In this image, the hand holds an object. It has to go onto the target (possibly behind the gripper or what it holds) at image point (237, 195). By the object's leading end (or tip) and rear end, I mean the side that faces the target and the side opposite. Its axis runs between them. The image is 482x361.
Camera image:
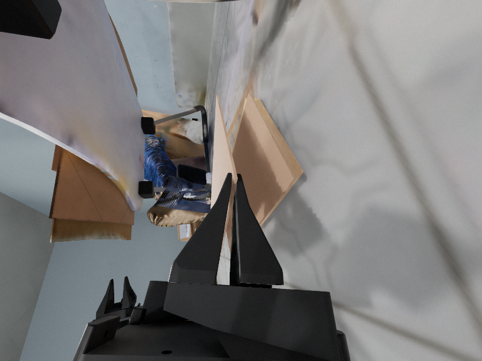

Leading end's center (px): (217, 201)
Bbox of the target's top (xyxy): [220, 93, 281, 256]
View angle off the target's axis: 73.3°
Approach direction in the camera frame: [0.95, -0.05, 0.31]
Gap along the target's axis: 33 mm
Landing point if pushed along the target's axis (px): (238, 199)

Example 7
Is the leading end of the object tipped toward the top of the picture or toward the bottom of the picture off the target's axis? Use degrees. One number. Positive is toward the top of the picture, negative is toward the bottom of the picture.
-1.1

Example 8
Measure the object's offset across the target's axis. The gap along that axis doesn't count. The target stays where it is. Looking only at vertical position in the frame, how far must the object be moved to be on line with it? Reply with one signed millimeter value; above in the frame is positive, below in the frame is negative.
+7 mm

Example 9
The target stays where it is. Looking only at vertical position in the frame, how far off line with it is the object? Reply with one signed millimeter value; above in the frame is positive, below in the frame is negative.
-7 mm

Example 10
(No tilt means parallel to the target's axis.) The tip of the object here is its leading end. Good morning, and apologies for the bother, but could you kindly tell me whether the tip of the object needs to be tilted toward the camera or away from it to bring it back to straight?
Away

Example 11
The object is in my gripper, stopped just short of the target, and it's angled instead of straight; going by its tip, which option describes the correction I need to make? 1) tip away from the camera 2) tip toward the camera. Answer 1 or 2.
1

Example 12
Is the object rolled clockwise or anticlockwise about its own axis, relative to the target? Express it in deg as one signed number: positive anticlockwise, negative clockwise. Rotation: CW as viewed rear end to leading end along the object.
3.8

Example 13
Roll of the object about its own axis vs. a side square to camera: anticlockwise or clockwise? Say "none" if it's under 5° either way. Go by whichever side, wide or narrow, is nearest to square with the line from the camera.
Anticlockwise
